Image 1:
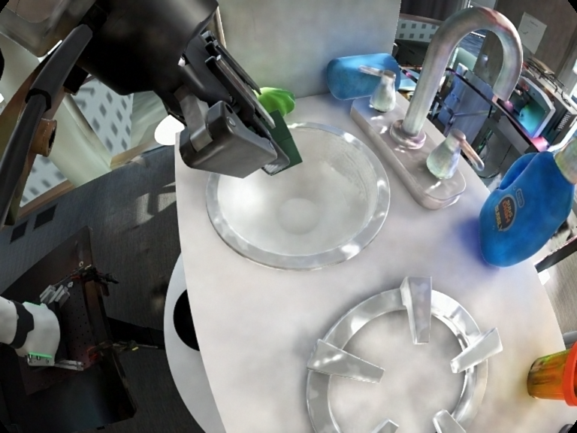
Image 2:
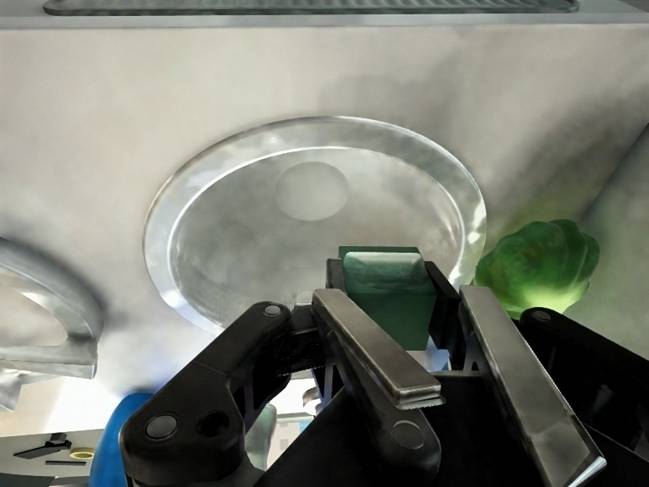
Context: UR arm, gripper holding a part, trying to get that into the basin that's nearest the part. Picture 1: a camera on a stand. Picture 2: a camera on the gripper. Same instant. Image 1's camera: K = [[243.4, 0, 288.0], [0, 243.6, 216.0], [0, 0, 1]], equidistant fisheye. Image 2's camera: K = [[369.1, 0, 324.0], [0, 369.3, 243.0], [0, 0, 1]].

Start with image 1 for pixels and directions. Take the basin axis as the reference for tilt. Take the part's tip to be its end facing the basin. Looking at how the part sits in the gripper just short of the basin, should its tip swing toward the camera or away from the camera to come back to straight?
Its tip should swing 9° toward the camera.

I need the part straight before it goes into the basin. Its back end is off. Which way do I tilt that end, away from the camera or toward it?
Away from the camera.

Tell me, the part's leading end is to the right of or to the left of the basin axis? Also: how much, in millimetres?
14 mm left

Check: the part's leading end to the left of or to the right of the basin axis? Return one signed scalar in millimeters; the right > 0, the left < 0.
-14

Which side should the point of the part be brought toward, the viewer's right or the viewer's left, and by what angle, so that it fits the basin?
The viewer's left, 14°

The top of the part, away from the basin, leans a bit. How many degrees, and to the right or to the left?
14° to the left

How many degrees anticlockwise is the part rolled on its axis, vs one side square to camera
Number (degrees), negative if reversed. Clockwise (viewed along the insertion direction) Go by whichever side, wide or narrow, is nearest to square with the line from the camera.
-5

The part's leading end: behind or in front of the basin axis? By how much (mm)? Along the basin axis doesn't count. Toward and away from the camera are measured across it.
23 mm behind
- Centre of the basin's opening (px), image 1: (297, 177)
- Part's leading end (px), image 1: (280, 154)
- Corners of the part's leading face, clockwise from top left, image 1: (260, 147), (290, 134), (303, 162), (270, 176)
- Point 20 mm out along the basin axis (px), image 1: (297, 162)
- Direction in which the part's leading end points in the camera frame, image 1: [0.28, 0.35, 0.89]
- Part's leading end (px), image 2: (375, 272)
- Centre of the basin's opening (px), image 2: (320, 273)
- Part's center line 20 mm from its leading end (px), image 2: (381, 299)
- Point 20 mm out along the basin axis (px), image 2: (323, 306)
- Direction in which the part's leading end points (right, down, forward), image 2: [-0.02, -0.50, 0.86]
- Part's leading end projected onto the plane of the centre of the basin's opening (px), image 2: (372, 261)
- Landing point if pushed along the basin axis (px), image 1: (281, 159)
